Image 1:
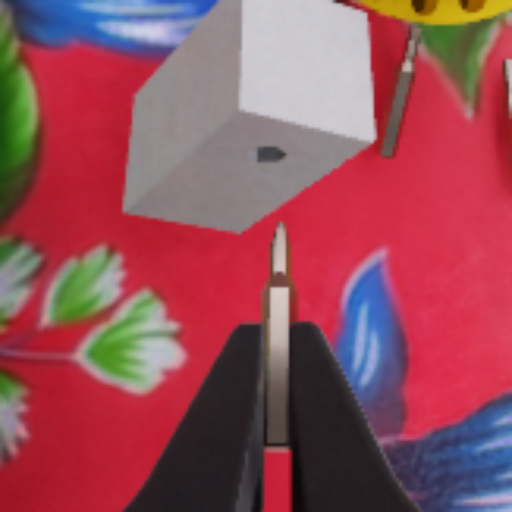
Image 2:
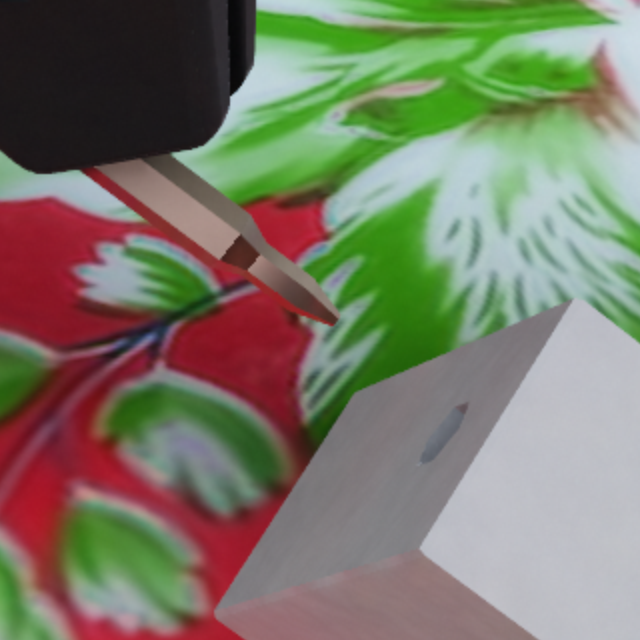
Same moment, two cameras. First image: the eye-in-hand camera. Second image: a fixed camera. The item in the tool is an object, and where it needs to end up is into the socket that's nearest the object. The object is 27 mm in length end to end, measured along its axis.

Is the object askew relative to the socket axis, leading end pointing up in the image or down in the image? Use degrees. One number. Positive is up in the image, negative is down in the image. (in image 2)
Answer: 0

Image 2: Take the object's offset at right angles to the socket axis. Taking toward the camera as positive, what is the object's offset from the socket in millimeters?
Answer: 4.1 mm

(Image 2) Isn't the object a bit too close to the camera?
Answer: Yes
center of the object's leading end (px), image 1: (280, 222)
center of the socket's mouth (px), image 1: (266, 154)
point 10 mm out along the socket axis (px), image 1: (266, 221)
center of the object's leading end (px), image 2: (336, 320)
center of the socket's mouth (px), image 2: (443, 433)
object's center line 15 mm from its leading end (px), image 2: (157, 187)
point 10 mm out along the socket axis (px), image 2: (330, 348)
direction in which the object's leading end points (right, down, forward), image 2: [0.77, 0.60, 0.23]
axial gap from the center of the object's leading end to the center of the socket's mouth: 11.6 mm
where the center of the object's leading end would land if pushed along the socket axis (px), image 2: (470, 421)
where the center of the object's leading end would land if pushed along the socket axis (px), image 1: (280, 142)

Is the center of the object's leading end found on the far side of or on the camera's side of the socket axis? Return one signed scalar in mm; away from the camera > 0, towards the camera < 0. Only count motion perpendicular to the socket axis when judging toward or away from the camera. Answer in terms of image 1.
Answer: -4.0

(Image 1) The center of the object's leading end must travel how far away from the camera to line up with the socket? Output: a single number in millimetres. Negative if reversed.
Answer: +4.0

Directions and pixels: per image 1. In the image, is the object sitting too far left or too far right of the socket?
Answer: Right
